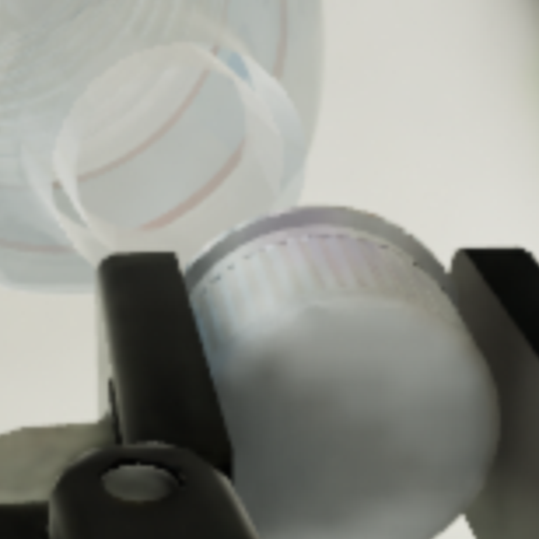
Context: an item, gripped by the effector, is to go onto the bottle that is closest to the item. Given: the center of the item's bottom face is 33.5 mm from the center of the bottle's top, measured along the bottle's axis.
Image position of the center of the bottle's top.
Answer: (180, 169)
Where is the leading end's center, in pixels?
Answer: (307, 347)
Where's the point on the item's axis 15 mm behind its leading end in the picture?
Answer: (341, 431)
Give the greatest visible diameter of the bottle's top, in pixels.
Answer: 216 px
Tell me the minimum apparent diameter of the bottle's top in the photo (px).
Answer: 199 px
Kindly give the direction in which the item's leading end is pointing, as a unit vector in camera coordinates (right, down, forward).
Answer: [-0.01, -0.34, 0.94]
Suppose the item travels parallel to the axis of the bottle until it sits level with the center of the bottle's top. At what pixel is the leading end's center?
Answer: (207, 227)
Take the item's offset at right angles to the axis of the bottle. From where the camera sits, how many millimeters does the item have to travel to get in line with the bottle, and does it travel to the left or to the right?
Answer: 3.1 mm, to the left
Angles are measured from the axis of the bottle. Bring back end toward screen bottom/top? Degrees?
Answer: Toward screen top, 4°
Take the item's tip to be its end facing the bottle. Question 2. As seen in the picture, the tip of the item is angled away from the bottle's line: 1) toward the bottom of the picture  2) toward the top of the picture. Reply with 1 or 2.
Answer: 2
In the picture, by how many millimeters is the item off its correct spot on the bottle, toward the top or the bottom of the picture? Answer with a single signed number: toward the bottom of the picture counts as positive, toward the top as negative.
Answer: +6.4 mm
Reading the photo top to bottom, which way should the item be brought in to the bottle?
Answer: Toward the top
